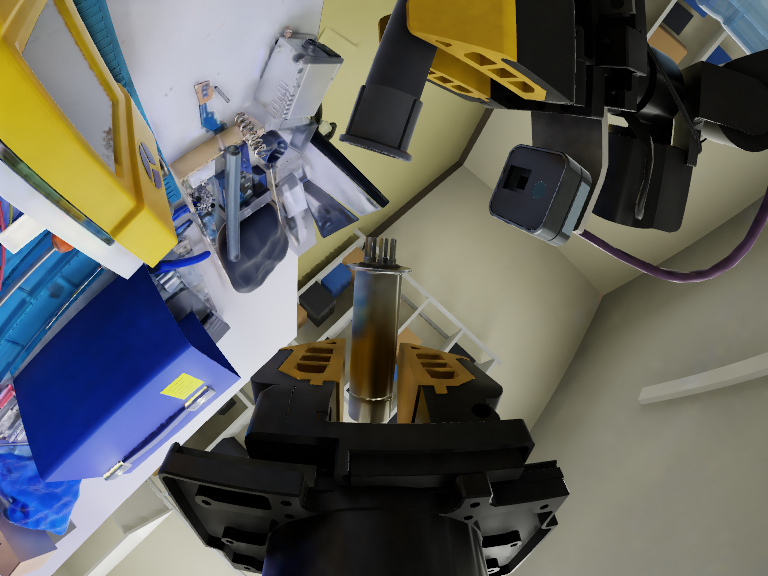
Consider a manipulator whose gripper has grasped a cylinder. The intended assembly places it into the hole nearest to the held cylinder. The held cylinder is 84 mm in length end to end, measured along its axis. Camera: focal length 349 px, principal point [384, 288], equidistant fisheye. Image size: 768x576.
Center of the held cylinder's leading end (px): [381, 237]
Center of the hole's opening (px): [374, 150]
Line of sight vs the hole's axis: 88°
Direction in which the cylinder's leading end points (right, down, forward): [0.07, -0.99, -0.14]
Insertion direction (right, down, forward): [0.31, -0.89, -0.33]
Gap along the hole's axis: 34.5 mm
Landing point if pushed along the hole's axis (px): [407, 162]
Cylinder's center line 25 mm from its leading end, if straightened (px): [364, 288]
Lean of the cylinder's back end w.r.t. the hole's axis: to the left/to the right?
Right
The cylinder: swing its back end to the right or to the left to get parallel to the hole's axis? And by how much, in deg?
14° left
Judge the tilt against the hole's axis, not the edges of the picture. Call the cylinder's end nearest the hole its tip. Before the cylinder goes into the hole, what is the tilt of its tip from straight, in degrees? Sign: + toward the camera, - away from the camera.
-13°
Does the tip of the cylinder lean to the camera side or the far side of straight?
It leans to the far side, by 13°.
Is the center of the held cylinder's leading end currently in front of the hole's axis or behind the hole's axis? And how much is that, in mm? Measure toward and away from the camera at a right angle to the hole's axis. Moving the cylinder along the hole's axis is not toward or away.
Unclear from this view: somewhere between 7.0 mm in front and 22.0 mm behind. A closer look or another angle would help.
